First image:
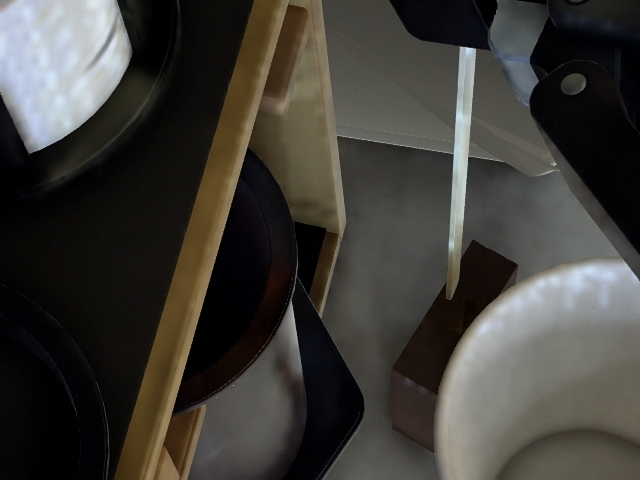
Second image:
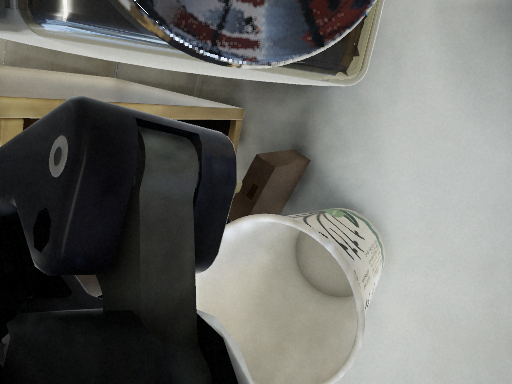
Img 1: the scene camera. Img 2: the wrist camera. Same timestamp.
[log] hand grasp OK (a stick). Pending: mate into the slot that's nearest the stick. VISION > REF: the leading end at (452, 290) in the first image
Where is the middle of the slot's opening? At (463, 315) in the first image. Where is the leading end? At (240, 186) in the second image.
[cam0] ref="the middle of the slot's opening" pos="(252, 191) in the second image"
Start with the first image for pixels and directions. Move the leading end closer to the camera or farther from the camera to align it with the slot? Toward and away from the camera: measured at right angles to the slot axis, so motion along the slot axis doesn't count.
closer

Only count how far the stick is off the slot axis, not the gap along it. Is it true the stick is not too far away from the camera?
No

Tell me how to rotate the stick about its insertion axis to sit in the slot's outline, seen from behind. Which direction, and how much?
Clockwise, 10 degrees

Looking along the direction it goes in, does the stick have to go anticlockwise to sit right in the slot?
No

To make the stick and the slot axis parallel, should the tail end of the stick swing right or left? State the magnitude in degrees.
0°
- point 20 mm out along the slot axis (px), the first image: (465, 290)
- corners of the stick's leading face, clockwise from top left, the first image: (454, 278), (459, 280), (450, 302), (445, 300)
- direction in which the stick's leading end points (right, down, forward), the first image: [0.04, 0.35, 0.93]
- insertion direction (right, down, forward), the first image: [0.04, 0.35, 0.93]
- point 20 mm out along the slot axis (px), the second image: (236, 196)
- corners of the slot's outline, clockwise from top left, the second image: (253, 182), (258, 186), (251, 200), (245, 196)
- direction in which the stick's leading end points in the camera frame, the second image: [0.44, -0.12, 0.89]
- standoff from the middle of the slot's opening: 9 mm
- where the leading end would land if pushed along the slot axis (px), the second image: (247, 184)
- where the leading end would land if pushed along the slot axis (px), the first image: (451, 301)
